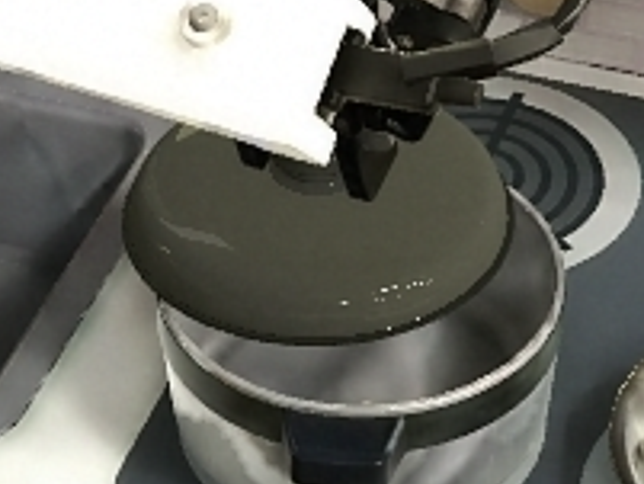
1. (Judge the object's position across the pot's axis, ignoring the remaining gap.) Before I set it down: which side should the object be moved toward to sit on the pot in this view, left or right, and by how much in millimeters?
Right, 12.9 millimeters

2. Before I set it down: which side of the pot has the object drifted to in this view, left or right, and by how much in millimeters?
Left, 12.9 millimeters

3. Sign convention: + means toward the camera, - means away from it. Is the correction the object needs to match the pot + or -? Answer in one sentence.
The correction is +.

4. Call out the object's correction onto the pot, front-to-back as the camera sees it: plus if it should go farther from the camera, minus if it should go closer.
-20.9 mm
